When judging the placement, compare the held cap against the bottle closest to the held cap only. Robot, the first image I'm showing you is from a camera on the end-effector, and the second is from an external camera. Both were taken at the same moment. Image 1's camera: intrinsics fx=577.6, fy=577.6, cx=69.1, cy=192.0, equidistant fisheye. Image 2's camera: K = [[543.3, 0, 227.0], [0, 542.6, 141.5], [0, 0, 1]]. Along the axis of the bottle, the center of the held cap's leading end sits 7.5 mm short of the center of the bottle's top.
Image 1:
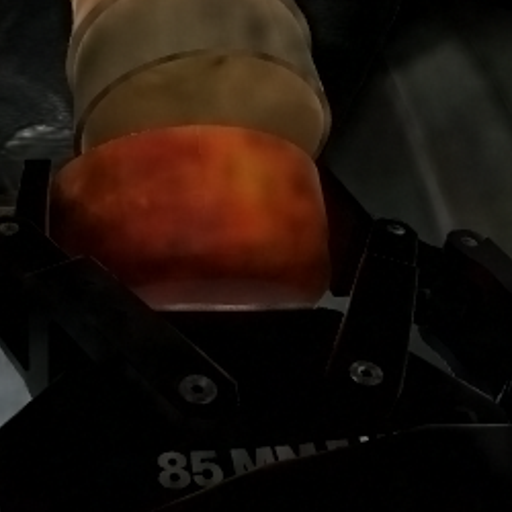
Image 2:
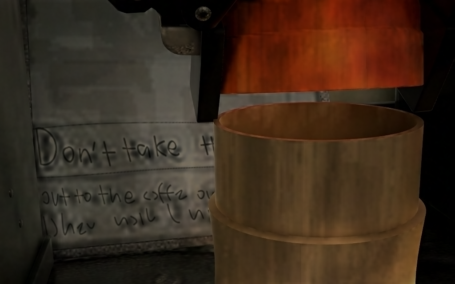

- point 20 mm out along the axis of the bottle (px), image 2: (316, 58)

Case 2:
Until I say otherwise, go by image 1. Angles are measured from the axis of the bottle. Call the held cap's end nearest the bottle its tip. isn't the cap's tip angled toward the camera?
yes

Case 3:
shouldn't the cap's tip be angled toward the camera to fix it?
no
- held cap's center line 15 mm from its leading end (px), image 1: (187, 249)
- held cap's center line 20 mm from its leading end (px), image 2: (312, 33)
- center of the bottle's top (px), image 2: (315, 117)
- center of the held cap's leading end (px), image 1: (183, 199)

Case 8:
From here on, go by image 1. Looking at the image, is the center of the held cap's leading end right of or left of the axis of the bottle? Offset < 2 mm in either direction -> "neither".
left

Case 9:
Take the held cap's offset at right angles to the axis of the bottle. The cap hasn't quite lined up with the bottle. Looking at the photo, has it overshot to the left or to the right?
It has overshot to the left.
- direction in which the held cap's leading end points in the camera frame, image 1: [0.02, -0.89, 0.45]
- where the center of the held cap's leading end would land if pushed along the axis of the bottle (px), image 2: (313, 110)
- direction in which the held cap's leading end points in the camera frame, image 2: [0.04, 0.99, 0.10]
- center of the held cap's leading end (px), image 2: (313, 89)

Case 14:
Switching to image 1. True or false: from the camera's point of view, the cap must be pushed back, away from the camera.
False

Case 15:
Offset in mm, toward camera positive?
-12.9 mm
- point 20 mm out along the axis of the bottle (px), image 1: (213, 209)
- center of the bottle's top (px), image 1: (204, 145)
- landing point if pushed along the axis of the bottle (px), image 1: (181, 177)

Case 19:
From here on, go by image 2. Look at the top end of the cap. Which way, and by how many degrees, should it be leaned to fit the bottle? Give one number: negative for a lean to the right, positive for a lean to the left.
-2°

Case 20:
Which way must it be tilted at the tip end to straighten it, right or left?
left
